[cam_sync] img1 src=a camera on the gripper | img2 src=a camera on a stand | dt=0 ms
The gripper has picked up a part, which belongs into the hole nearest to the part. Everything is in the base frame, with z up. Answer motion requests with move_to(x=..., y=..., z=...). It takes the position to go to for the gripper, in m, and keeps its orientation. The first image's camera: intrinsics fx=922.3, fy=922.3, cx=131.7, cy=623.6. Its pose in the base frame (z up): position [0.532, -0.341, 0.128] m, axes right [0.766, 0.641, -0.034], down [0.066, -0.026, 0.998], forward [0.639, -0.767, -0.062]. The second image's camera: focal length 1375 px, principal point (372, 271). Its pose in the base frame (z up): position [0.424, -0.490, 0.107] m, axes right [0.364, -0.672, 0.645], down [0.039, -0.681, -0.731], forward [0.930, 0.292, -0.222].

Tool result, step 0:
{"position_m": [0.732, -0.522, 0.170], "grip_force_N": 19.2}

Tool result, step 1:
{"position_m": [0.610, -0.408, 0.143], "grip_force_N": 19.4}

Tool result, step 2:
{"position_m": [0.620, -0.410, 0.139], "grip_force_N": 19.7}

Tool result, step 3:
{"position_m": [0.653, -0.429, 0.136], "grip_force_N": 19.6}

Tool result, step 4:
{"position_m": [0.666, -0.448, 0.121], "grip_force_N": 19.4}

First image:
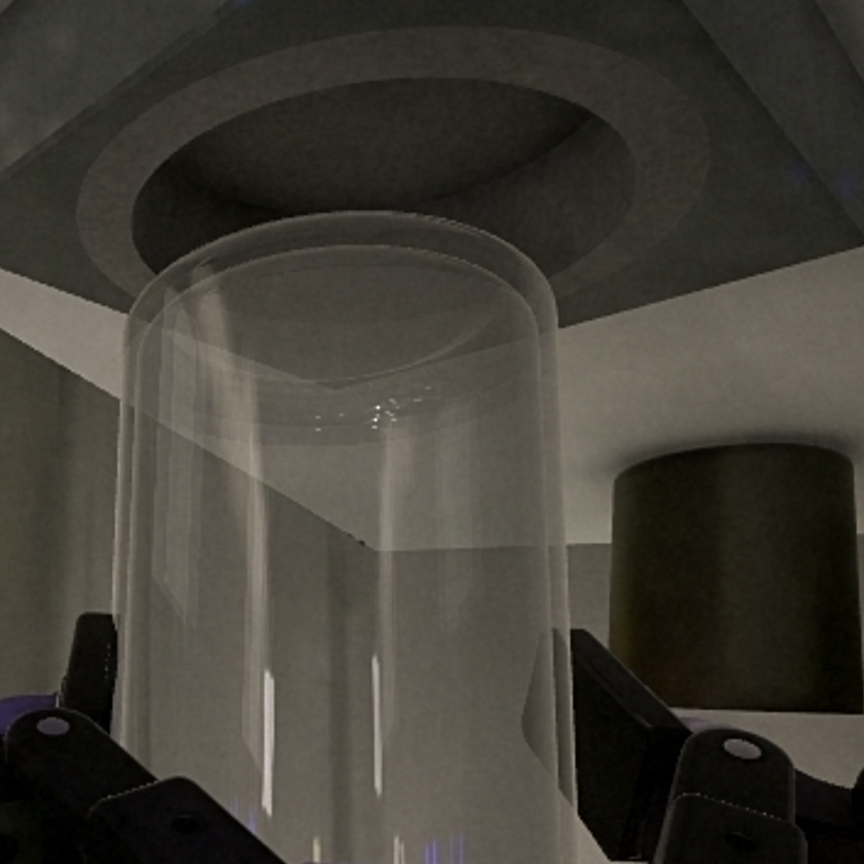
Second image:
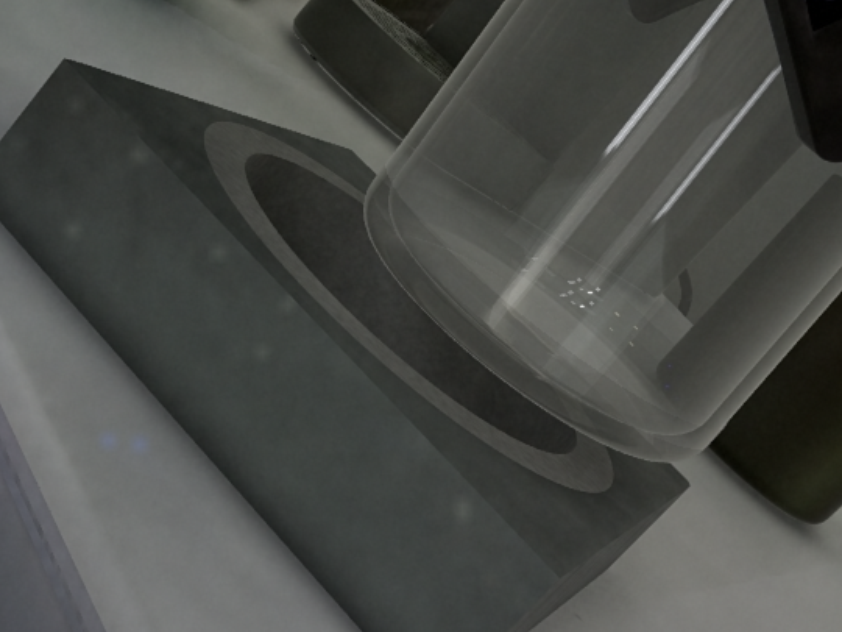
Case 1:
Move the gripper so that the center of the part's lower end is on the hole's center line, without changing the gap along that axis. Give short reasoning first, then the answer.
Now at [0.666, -0.448, 0.121]
Move by [-0.011, 0.016, 0.000]
x: 0.666 - 0.011 = 0.655
y: -0.448 + 0.016 = -0.432
z: 0.121 + 0.000 = 0.121
So: move_to(x=0.655, y=-0.432, z=0.121)

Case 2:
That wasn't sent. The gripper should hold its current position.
move_to(x=0.666, y=-0.448, z=0.121)
